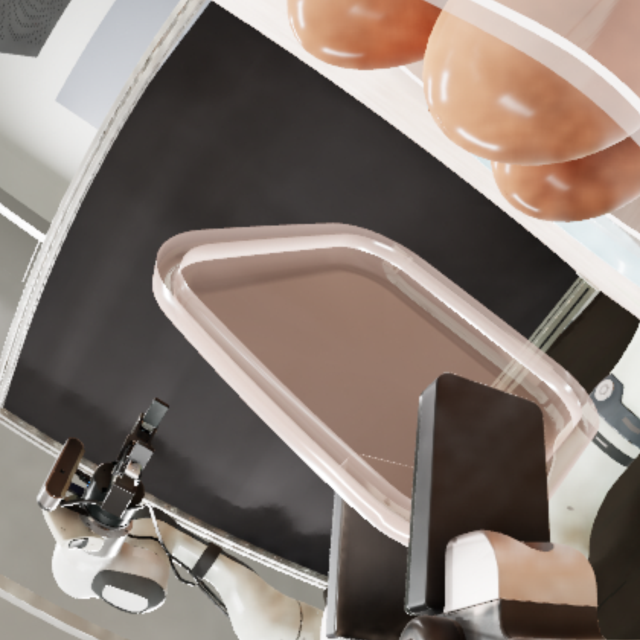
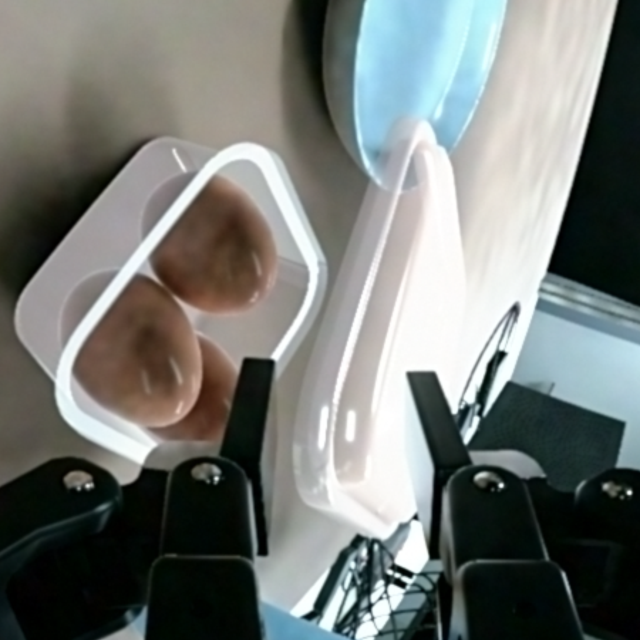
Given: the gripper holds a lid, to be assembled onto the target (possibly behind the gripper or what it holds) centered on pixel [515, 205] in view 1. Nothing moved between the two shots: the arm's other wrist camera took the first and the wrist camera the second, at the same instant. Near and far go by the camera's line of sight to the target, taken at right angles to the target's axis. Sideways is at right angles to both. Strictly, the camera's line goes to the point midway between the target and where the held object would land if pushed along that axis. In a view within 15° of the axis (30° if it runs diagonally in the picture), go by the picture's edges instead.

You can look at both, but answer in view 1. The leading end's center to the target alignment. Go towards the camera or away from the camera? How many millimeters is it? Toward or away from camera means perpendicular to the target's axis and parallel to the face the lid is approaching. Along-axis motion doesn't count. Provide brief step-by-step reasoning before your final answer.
View 1: leading end at (404, 335), target at (515, 205)
View 2: leading end at (388, 346), target at (264, 286)
Let g be the gap along the axis, d the offset away from view 1's camera, and s the offset to the right in view 1
s ≈ -1.8 mm
In view 1 it looks 41.5 mm out along the axis: 1.0 g + 0.07 d = 41.5
In view 2 it looks 0.2 mm across the axis (down is positive): -0.8 d - 0.6 s = 0.2
Solving: g = 41.4 mm, d = 1.1 mm
Final answer: 1.1 mm towards
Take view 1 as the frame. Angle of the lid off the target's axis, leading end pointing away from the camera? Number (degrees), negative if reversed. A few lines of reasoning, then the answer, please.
Leading end at (404, 335)
10 mm back along its center line: (387, 365)
If it were straight, that would be at (381, 366)
The difference has a component of 2.6 px away from the camera
At about 1.14 px/mm, that's 2.6 / 1.14 = 2.3 mm
Its back end leans asin(2.3 / 10) = 13° that way, so its leading end points towards the camera
Final answer: -13
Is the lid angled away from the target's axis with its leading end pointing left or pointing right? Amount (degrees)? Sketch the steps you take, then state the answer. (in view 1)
Leading end at (404, 335)
10 mm back along its center line: (387, 365)
If it were straight, that would be at (381, 366)
The difference has a component of 4.6 px right
At about 3.94 px/mm, that's 4.6 / 3.94 = 1.2 mm
Its back end leans asin(1.2 / 10) = 7° that way, so its leading end points left
Final answer: 7 deg left
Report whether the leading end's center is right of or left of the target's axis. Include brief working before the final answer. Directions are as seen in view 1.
Leading end at (404, 335), target at (515, 205)
Gap along the axis ≈ 41.5 mm
Pushed straight on, it lands at (508, 201)
Its miss has a component of 7.6 px left
Scale that way ≈ 4.19 px/mm
Offset = 7.6 / 4.19 = 1.8 mm
Final answer: Left
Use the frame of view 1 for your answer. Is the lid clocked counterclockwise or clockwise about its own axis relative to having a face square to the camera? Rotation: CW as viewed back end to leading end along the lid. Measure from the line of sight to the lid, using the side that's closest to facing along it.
Counterclockwise
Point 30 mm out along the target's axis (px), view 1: (438, 303)
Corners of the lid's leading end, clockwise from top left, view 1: (121, 236), (373, 222), (613, 407), (482, 590)
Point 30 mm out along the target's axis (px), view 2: (350, 328)
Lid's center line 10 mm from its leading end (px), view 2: (424, 352)
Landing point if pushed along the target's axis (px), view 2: (267, 288)
